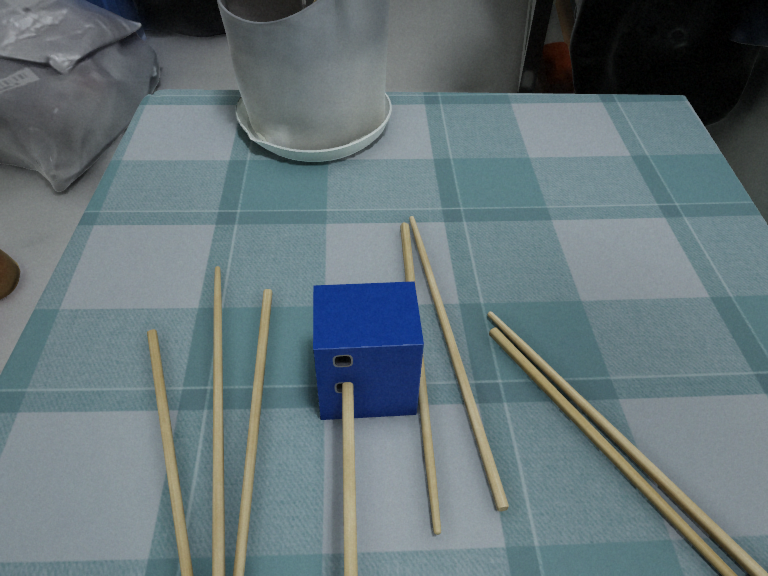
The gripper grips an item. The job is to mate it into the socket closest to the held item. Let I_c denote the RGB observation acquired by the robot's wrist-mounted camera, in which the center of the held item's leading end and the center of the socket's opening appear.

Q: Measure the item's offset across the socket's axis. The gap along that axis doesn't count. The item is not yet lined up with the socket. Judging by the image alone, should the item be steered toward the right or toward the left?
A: Toward the left
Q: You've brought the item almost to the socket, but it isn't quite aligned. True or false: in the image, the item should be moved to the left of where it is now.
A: True
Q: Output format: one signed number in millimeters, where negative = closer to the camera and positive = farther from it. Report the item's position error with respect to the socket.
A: -5.1
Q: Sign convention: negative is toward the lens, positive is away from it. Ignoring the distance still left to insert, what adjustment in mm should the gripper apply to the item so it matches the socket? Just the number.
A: 5.1
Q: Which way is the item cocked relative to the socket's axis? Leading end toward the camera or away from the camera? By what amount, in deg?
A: Away, 7°
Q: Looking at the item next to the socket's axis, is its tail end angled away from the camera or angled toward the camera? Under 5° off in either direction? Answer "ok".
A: Toward
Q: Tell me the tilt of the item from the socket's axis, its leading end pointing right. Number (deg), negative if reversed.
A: 1
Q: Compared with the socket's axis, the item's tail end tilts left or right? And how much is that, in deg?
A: Left, 1°
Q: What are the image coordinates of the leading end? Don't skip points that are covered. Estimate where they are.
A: [347, 385]
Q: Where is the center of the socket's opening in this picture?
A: [344, 387]
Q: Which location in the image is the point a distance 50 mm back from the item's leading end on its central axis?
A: [349, 479]
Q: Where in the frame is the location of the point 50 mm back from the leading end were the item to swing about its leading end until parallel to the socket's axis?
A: [351, 486]
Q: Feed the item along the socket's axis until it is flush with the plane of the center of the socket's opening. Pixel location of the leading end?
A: [347, 381]
